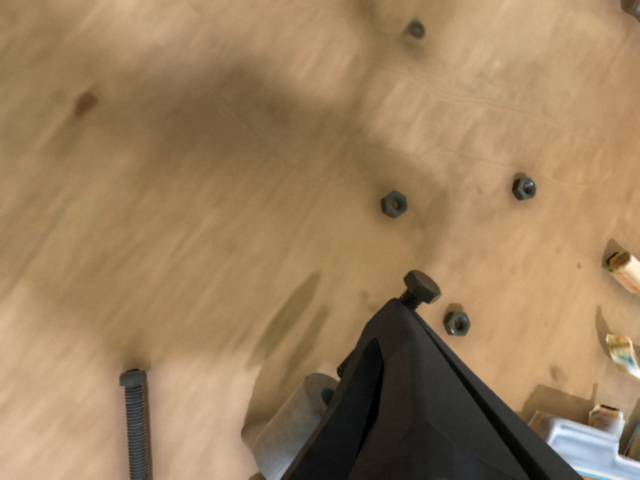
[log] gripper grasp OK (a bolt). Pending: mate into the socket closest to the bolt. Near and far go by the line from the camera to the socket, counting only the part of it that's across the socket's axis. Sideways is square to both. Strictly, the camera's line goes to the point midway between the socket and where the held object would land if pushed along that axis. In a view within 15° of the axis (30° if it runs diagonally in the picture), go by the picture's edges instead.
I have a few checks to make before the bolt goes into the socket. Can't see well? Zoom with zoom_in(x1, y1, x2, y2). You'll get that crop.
zoom_in(280, 320, 380, 420)
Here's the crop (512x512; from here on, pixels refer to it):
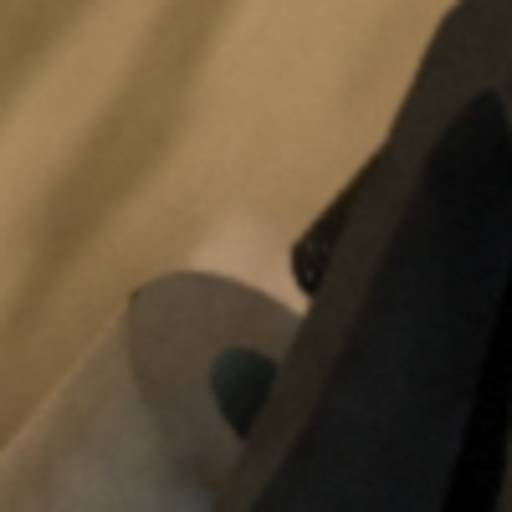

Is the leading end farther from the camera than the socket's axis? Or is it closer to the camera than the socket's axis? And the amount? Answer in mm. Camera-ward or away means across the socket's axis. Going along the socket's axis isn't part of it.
6.3 mm farther

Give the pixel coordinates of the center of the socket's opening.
[272, 409]

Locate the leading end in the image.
[324, 282]

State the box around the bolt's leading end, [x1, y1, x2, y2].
[285, 242, 364, 322]

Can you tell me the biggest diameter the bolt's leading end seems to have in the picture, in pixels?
98

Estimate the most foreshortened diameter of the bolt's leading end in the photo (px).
52

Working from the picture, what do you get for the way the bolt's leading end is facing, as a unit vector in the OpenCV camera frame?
[-0.55, 0.75, 0.38]

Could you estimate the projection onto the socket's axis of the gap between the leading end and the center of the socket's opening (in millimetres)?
5.0

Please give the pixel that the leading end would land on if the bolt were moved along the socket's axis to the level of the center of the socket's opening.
[277, 336]
